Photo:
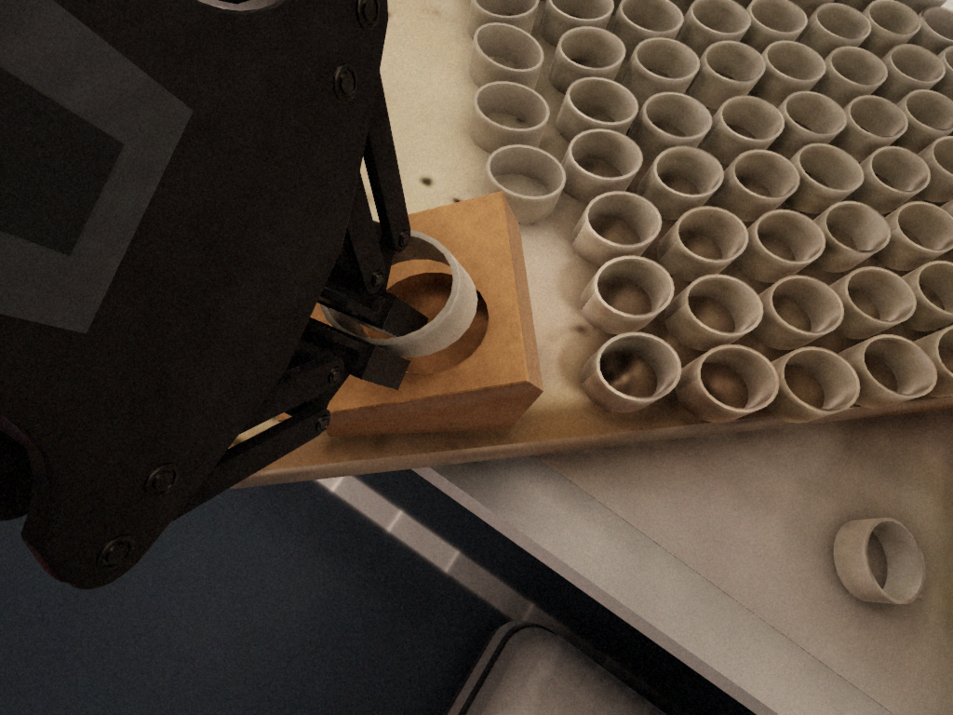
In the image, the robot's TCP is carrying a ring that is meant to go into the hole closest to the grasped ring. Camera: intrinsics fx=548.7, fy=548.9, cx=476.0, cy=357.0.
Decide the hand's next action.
Move the ring 3 mm down in the image. Then slide it straight in.

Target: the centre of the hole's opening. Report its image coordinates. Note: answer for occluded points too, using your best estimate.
(426, 322)

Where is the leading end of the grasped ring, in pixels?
(413, 305)

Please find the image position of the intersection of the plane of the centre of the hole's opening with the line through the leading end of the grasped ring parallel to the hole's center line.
(425, 313)
